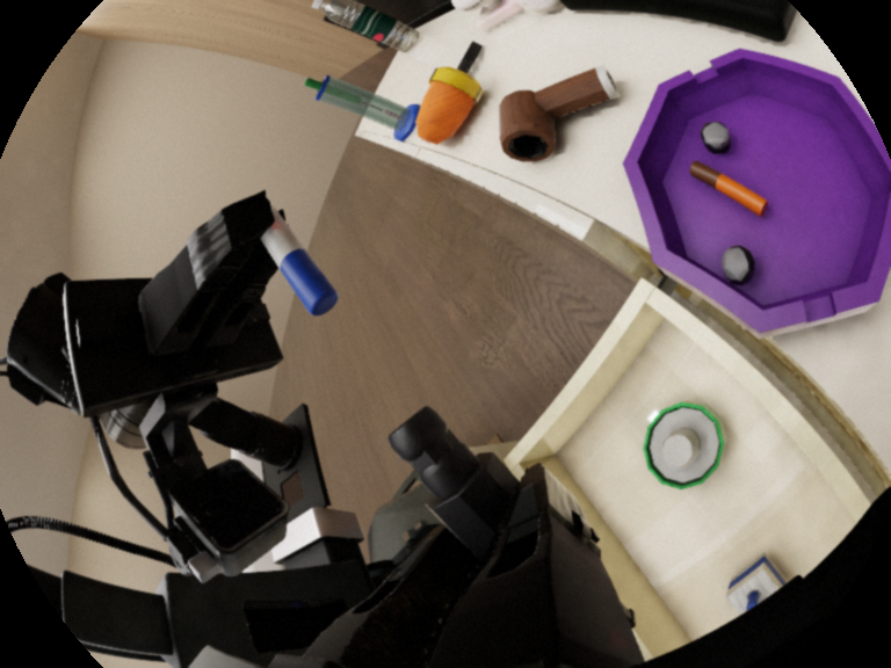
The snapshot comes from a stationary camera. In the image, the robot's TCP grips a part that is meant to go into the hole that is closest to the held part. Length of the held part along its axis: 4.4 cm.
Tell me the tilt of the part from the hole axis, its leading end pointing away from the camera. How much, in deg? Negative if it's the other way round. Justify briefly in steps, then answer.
If it were straight, the part would be seen about 114° from end-on
It's seen about 115° from end-on
Its tail end leans 115 - 114 = 1° away from the camera, so its leading end points toward the camera
Final answer: -1
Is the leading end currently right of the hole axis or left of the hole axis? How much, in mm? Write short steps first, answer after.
Leading end at (325, 305), hole at (407, 421)
Gap along the axis ≈ 34.9 mm
Pushed straight in, it lands at (412, 416)
Its miss has a component of 7.0 px right
Scale that way ≈ 4.19 px/mm
Offset = 7.0 / 4.19 = 1.7 mm
Final answer: Right, 1.7 mm
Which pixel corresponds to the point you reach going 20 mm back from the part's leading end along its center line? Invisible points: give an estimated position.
(288, 253)
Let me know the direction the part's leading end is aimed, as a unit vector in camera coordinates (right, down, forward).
[0.65, 0.75, -0.14]
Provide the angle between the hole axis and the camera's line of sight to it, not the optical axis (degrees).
89 degrees
